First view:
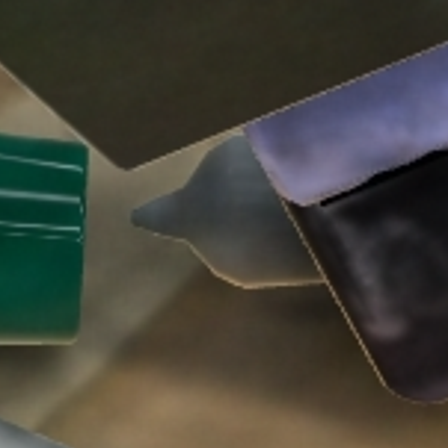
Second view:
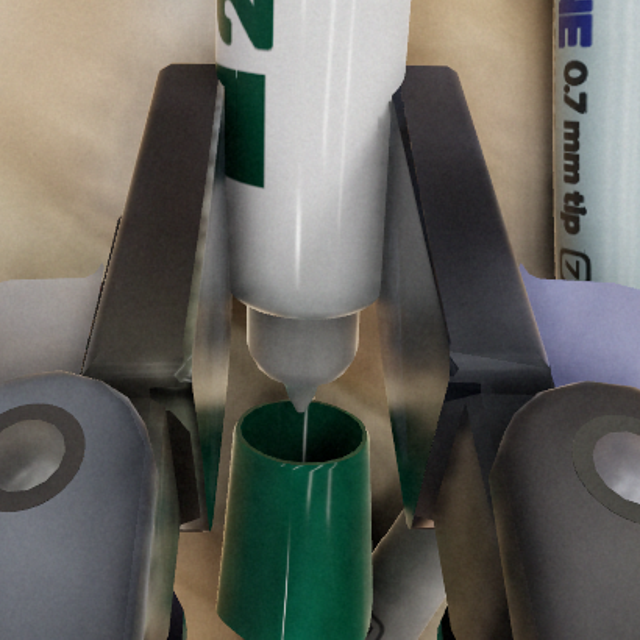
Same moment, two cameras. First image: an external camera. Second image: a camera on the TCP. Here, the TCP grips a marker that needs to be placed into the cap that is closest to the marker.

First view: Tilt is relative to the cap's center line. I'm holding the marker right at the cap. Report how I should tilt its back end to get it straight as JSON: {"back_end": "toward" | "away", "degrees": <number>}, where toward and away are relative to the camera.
{"back_end": "away", "degrees": 4}
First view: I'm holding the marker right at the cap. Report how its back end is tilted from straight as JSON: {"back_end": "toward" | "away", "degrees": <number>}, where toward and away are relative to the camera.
{"back_end": "toward", "degrees": 4}
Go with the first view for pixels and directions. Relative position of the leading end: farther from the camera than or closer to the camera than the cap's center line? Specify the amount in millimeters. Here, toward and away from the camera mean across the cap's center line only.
Closer, 1.0 mm
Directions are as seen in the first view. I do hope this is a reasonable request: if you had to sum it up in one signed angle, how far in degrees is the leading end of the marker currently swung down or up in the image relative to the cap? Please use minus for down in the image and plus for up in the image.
-7°
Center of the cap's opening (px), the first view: [81, 243]
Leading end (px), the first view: [131, 218]
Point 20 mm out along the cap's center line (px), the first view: [342, 255]
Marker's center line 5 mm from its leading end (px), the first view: [197, 213]
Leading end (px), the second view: [300, 409]
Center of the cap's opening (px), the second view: [301, 429]
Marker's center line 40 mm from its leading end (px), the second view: [317, 44]
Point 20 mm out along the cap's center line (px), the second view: [310, 261]
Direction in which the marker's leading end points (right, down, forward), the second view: [-0.03, 0.94, 0.33]
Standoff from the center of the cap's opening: 3.7 mm
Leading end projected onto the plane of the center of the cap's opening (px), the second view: [298, 440]
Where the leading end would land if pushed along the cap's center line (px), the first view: [83, 216]
